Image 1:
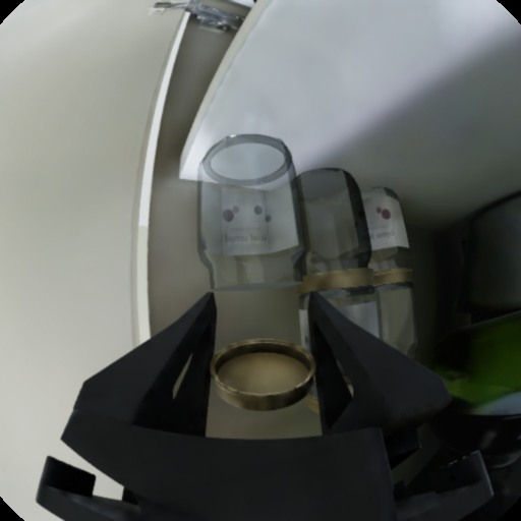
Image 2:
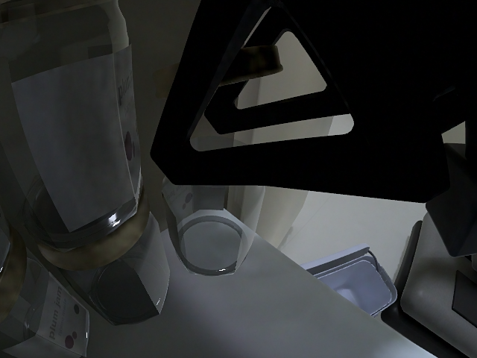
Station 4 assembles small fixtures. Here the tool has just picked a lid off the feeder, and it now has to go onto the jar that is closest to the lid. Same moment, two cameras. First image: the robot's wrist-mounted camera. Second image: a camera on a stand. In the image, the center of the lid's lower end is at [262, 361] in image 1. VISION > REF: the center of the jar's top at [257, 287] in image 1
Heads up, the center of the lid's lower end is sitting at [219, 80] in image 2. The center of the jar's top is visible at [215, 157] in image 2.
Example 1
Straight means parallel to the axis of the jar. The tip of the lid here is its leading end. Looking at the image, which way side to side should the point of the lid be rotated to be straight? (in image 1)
Left
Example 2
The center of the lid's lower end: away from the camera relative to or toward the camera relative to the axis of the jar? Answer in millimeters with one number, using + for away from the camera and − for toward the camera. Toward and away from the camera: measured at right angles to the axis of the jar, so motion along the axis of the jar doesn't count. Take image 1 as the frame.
+0.5
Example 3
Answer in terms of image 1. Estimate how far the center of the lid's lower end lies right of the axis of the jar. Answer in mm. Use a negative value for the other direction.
-0.1
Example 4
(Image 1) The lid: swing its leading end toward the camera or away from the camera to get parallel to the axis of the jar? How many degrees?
away, 18.7°
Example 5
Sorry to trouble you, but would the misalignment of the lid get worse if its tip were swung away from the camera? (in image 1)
No
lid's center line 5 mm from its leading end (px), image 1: [262, 370]
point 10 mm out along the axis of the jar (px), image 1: [258, 309]
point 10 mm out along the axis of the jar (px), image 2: [216, 137]
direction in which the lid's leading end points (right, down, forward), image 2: [0.19, 0.86, 0.48]
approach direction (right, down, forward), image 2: [-0.10, 0.79, 0.61]
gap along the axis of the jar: 34.0 mm
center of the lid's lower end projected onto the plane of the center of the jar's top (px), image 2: [214, 157]
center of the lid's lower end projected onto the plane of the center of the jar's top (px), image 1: [256, 287]
